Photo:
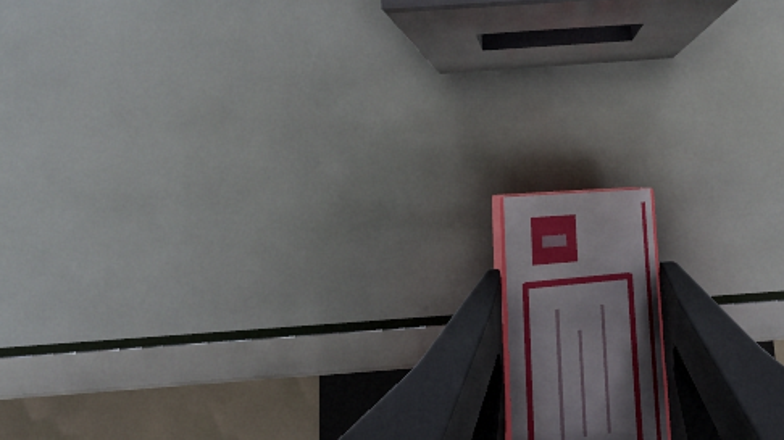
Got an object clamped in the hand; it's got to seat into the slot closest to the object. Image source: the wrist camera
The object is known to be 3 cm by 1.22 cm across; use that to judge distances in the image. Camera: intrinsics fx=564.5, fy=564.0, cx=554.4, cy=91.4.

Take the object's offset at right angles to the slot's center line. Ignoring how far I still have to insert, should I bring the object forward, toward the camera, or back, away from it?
I should bring it forward.

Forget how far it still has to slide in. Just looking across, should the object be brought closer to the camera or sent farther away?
closer

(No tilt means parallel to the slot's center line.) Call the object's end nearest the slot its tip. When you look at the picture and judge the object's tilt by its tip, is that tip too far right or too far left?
The tip is too far right.

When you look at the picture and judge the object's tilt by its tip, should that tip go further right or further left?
The tip should go further left.

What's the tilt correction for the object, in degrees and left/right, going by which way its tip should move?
2° left
